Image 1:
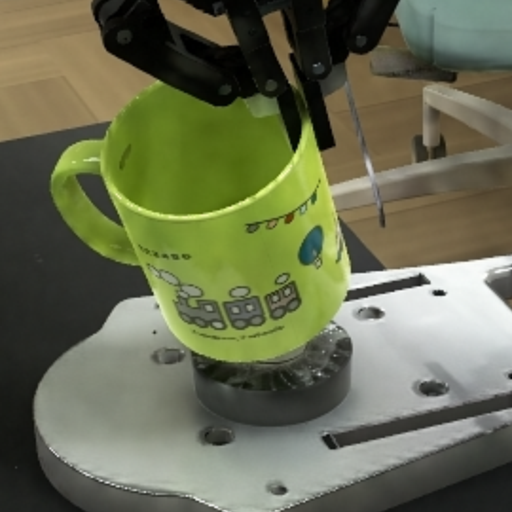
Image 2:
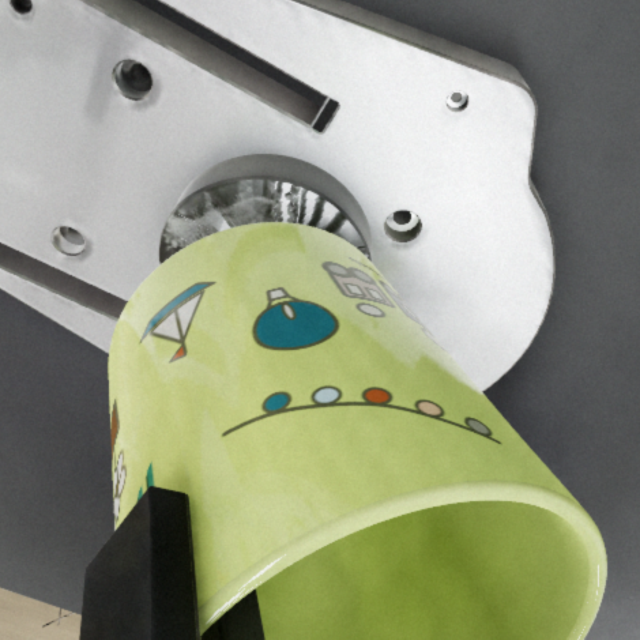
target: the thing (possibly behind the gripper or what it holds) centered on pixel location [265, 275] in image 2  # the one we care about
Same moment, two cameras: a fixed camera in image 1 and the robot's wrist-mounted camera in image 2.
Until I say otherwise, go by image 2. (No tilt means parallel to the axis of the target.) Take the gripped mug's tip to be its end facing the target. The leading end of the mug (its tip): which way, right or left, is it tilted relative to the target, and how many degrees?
Left, 21°
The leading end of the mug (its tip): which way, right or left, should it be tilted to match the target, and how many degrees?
Right, 21°
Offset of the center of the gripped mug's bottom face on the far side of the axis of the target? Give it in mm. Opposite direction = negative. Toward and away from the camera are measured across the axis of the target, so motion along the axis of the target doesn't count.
5.1
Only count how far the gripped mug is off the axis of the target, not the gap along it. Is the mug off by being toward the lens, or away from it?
Away from the lens, 5.1 mm.
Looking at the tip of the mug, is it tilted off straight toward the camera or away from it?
Away
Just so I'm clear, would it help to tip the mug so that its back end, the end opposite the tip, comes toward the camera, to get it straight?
No
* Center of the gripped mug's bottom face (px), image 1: (255, 286)
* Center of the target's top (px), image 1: (271, 345)
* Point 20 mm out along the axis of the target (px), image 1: (269, 307)
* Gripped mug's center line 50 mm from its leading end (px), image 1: (229, 212)
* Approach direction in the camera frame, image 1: [0.08, 0.88, 0.47]
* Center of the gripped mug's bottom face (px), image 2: (258, 349)
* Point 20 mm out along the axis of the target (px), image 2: (255, 313)
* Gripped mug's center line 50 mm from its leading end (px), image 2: (309, 476)
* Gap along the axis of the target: 29.6 mm
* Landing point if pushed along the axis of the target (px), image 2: (272, 289)
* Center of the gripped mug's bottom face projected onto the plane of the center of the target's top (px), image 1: (258, 343)
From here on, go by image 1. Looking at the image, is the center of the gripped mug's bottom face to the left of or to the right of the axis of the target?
Left
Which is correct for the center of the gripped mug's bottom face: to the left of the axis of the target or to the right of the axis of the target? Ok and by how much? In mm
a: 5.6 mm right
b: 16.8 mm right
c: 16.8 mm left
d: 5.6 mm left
d
